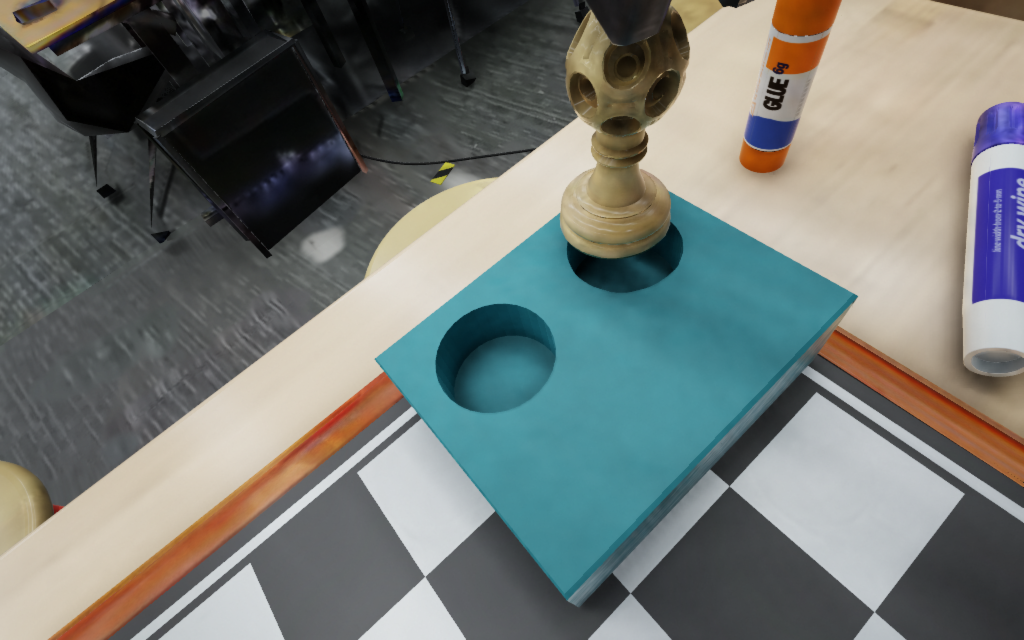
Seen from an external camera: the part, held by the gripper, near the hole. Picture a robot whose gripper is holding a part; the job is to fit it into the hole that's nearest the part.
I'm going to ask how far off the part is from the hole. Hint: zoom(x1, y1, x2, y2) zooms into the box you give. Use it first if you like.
zoom(480, 0, 850, 370)
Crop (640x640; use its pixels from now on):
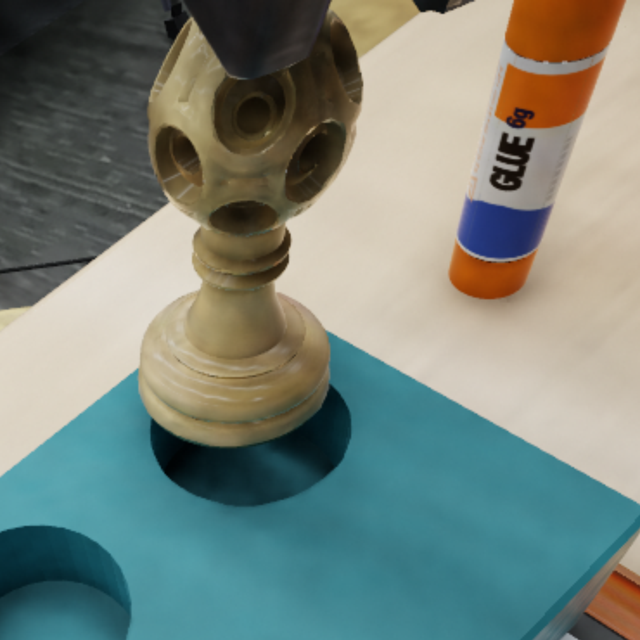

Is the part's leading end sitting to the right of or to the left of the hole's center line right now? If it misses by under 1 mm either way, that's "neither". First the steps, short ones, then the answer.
Bottom at (231, 382), hole at (247, 425)
Gap along the axis ≈ 6.9 mm
Pushed straight in, it lands at (231, 410)
Its miss has a component of 16.2 px to the left
Scale that way ≈ 6.04 px/mm
Offset = 16.2 / 6.04 = 2.7 mm
Final answer: left

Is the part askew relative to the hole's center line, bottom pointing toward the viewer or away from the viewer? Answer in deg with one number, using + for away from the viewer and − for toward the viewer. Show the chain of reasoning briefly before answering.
Bottom at (231, 382)
30 mm back along its center line: (241, 219)
If it were straight, that would be at (228, 227)
The difference has a component of 7.7 px away from the viewer
At about 4.8 px/mm, that's 7.7 / 4.8 = 1.6 mm
Its rear end leans asin(1.6 / 30) = 3° that way, so its bottom points toward the viewer
Final answer: -3

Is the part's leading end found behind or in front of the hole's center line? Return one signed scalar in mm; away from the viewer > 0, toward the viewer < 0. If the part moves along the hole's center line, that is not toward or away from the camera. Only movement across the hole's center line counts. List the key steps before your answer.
Bottom at (231, 382), hole at (247, 425)
Gap along the axis ≈ 6.9 mm
Pushed straight in, it lands at (231, 410)
Its miss has a component of 16.0 px away from the viewer
Scale that way ≈ 4.52 px/mm
Offset = 16.0 / 4.52 = 3.5 mm
Final answer: 3.5

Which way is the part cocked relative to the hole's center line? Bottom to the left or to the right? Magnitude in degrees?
left, 3°

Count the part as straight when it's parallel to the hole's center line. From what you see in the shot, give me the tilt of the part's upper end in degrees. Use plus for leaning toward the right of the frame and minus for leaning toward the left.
3°
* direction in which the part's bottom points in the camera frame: [0.12, 0.57, 0.81]
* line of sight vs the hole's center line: 40°
